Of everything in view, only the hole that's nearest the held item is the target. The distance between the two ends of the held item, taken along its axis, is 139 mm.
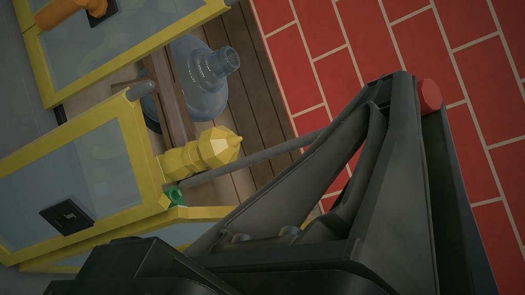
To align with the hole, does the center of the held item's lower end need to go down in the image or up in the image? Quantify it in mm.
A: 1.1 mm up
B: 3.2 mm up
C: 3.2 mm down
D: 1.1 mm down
C

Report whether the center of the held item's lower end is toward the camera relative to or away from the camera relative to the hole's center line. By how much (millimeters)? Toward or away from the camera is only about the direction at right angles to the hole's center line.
1.5 mm away

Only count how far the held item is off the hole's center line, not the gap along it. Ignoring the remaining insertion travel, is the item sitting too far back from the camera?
Yes.

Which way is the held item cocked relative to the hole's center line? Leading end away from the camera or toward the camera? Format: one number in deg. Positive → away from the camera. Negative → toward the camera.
+16

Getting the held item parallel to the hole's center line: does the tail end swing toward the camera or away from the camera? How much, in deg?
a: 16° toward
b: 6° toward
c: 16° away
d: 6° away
c

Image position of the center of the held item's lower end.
[179, 186]

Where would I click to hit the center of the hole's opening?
[176, 194]

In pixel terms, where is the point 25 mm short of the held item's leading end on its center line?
[207, 175]

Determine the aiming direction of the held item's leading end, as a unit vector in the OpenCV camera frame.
[-0.62, 0.24, 0.75]

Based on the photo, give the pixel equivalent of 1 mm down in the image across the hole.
2.1

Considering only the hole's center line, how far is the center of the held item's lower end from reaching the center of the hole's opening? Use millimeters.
1.9 mm

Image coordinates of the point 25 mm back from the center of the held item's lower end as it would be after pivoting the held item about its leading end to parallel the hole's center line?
[218, 171]

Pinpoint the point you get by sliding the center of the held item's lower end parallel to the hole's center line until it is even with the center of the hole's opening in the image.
[176, 187]
